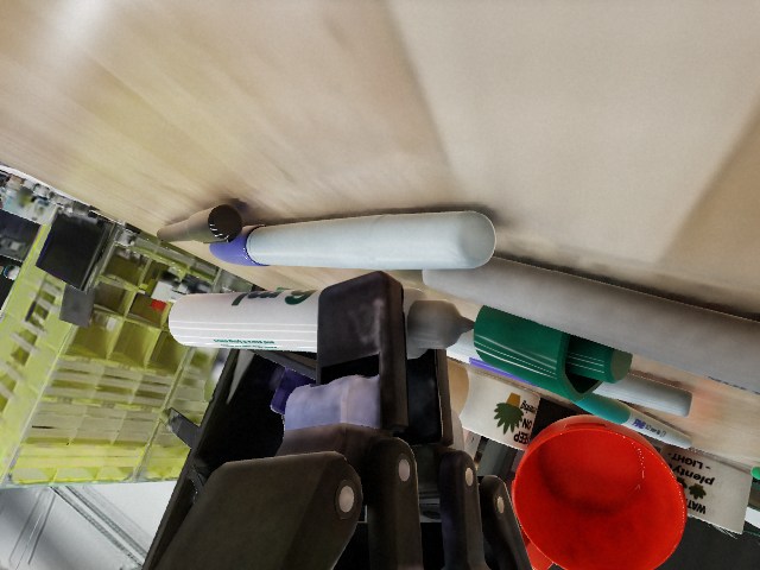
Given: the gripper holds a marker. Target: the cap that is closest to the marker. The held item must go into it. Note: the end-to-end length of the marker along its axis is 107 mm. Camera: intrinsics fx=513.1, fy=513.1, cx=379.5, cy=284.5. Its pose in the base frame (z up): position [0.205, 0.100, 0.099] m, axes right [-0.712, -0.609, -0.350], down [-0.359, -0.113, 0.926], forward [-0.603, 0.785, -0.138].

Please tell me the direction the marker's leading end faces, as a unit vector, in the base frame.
[-0.23, -0.94, -0.24]
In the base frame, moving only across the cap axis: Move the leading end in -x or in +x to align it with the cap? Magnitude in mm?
0 mm
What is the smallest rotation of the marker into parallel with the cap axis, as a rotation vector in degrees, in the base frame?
[-14, 0, 14]
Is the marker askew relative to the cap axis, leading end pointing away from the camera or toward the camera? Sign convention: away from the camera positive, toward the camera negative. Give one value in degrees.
16
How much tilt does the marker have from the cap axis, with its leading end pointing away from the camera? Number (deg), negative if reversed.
16
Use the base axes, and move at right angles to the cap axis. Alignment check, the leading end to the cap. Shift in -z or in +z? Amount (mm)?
0 mm
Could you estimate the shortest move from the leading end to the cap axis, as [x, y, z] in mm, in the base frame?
[0.2, 0.0, 0.0]
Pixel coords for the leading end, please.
(476, 325)
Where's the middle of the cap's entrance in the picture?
(496, 329)
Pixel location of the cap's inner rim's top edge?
(503, 297)
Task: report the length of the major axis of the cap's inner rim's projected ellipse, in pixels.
64 px
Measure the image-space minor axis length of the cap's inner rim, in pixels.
40 px
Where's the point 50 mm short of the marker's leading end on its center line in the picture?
(313, 322)
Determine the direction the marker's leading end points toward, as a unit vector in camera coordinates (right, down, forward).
[0.82, -0.03, -0.57]
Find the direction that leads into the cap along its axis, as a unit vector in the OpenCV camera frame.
[0.61, 0.11, -0.78]
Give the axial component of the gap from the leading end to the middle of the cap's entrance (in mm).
6 mm
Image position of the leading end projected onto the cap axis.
(476, 324)
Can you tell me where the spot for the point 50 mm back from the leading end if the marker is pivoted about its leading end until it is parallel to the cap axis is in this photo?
(352, 297)
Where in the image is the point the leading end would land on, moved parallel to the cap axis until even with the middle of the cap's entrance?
(497, 329)
